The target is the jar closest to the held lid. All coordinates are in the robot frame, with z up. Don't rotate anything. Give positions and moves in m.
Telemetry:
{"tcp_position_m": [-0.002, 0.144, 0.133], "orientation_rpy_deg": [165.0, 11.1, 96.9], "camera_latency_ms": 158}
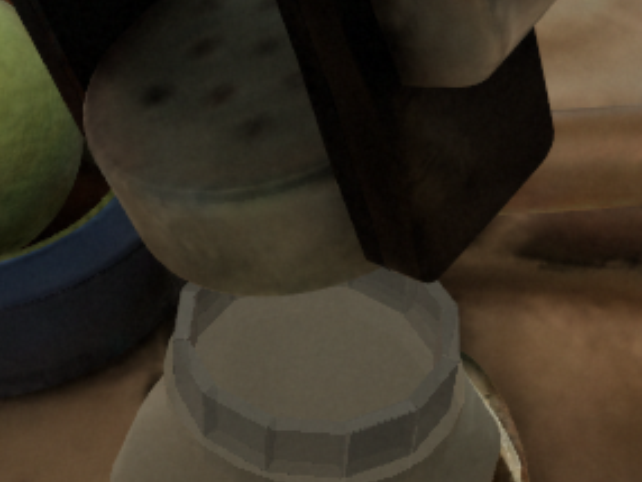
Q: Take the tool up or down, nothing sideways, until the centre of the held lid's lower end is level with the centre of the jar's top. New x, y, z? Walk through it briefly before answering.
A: Now at [-0.002, 0.144, 0.133]
Move by [0.000, 0.000, -0.025]
x: -0.002 + 0.000 = -0.002
y: 0.144 + 0.000 = 0.144
z: 0.133 - 0.025 = 0.108
Answer: [-0.002, 0.144, 0.108]
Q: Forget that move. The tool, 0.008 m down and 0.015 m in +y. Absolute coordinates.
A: [-0.002, 0.159, 0.125]
